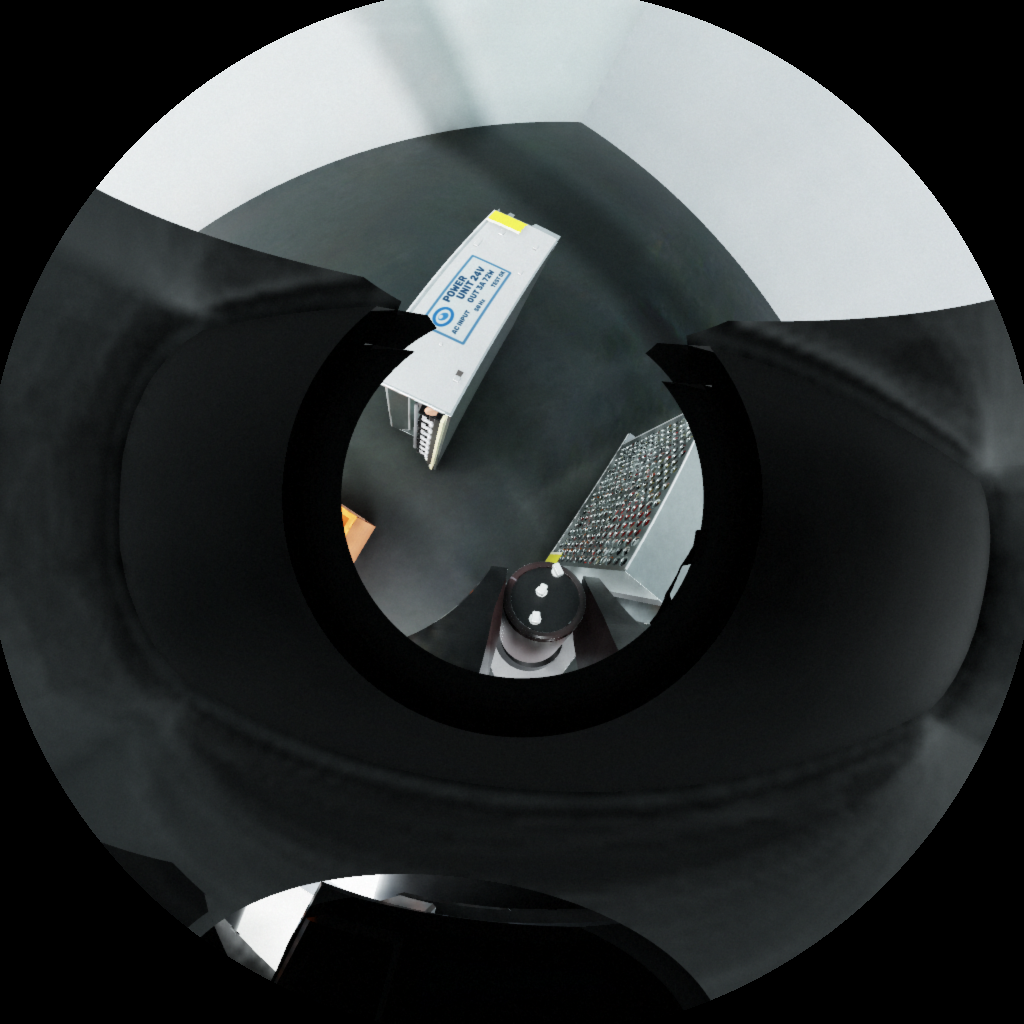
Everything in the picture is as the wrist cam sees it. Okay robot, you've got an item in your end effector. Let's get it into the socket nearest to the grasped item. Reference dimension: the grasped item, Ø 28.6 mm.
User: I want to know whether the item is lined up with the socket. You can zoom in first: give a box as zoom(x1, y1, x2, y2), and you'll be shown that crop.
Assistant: zoom(420, 540, 600, 720)
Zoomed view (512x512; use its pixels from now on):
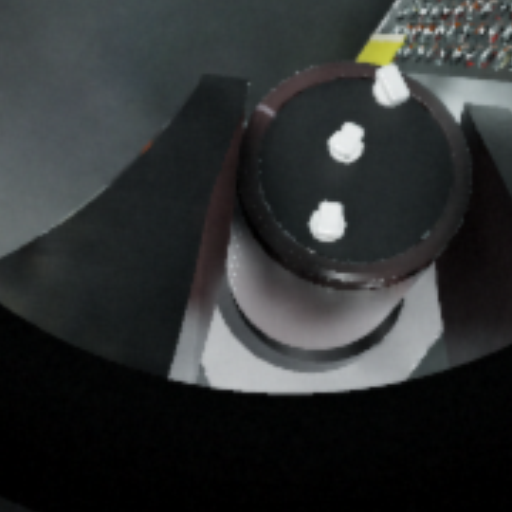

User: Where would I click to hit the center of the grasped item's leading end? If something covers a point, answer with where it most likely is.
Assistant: x=314, y=265

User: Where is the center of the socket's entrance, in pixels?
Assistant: x=308, y=277

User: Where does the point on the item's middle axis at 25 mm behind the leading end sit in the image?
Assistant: x=332, y=224

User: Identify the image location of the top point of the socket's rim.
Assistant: x=308, y=180

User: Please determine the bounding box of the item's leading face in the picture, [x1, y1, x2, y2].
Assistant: [227, 183, 400, 350]

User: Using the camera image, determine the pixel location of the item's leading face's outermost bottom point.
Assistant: x=317, y=350

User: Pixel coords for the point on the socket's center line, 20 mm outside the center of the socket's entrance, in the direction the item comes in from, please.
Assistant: x=285, y=287

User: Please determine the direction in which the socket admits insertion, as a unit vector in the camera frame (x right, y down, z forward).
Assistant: [0.22, 0.26, 0.94]

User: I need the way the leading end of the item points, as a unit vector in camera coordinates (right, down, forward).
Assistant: [-0.05, 0.54, 0.84]

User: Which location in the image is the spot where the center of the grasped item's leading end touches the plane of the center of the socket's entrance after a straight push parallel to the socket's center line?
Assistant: x=322, y=262

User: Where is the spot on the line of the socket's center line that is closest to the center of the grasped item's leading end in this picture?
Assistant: x=300, y=280

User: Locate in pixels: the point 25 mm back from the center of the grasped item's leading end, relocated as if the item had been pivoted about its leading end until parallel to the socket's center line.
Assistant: x=285, y=277

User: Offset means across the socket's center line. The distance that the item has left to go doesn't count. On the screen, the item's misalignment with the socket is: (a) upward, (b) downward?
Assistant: (a) upward

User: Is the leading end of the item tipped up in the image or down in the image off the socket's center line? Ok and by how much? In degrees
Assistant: 17.4° down

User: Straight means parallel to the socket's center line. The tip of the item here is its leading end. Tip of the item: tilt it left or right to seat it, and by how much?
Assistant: Right by 14.9°

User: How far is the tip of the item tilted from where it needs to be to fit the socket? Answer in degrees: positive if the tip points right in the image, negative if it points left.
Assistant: -14.9°
